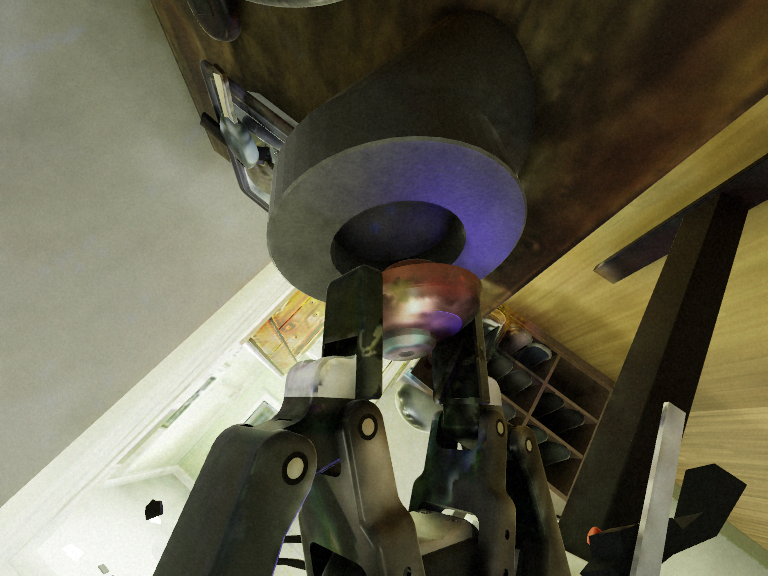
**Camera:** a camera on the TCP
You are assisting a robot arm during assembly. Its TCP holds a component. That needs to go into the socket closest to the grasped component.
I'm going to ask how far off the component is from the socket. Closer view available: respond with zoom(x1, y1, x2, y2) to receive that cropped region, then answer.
zoom(200, 80, 510, 390)
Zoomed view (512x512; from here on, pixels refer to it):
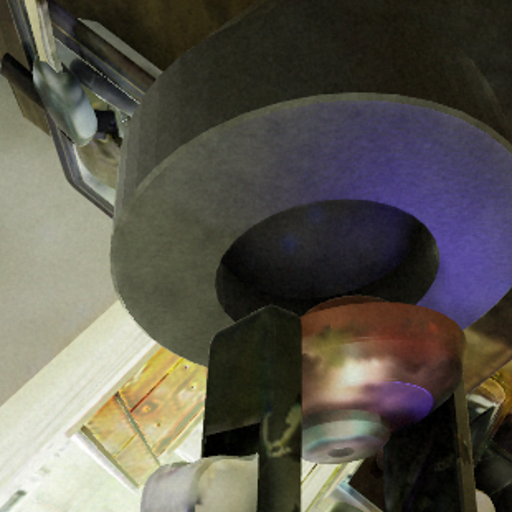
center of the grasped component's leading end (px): x=348, y=323
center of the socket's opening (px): x=327, y=283
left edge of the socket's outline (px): x=219, y=303
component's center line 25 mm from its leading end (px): x=363, y=425
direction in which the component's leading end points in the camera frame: [-0.09, -0.85, 0.52]
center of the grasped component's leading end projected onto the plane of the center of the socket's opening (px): x=341, y=287
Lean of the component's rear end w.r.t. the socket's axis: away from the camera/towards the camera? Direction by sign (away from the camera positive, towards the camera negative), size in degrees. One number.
0.4
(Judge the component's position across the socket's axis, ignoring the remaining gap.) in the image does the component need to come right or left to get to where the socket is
left
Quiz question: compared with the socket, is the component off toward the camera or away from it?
Away from it
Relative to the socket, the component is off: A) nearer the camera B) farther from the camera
B
